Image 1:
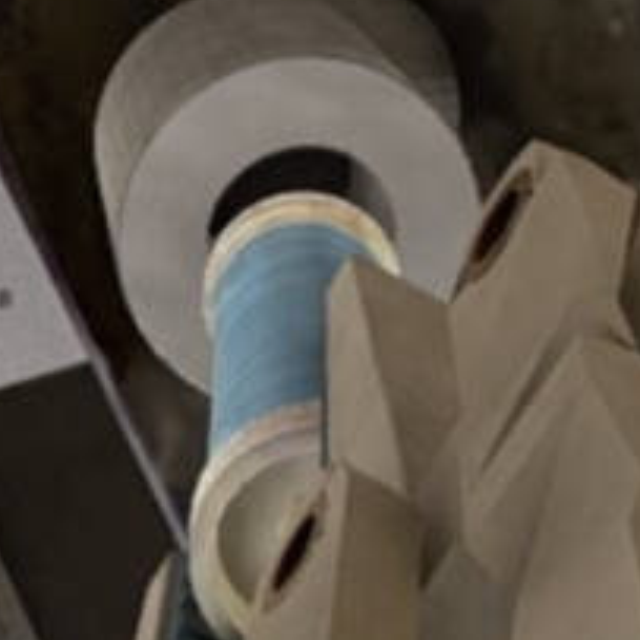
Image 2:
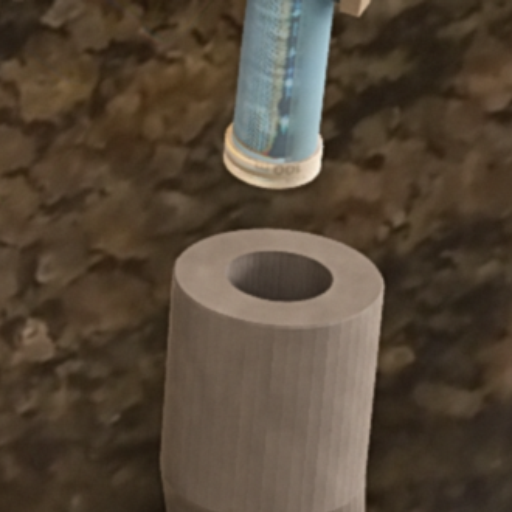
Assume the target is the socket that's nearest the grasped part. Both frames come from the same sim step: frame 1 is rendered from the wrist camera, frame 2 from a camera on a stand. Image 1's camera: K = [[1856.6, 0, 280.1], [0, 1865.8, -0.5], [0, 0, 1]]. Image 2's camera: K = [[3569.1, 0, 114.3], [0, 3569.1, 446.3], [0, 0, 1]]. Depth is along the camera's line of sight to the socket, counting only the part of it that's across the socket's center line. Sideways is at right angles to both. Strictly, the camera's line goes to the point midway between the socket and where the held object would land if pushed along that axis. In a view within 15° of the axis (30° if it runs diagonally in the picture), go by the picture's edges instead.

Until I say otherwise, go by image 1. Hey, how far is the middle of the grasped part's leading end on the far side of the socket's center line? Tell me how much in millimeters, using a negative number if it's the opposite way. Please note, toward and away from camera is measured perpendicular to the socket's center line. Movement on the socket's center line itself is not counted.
-6.1
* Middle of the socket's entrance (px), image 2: [278, 276]
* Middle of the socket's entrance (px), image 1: [302, 237]
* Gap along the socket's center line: 29.1 mm
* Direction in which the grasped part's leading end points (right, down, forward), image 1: [-0.02, -0.18, 0.98]
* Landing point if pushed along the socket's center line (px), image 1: [262, 204]
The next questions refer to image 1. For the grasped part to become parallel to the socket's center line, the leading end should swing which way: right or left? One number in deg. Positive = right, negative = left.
-7
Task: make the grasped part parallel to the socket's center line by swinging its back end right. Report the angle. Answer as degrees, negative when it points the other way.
7
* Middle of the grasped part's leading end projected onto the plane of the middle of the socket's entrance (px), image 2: [261, 286]
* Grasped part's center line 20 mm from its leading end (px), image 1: [307, 352]
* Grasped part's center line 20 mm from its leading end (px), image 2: [280, 81]
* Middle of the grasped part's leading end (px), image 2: [271, 162]
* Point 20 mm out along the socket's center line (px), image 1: [331, 291]
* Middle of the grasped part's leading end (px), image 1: [301, 282]
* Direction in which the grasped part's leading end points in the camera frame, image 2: [-0.07, 0.79, 0.61]
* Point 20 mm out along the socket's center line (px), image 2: [285, 191]
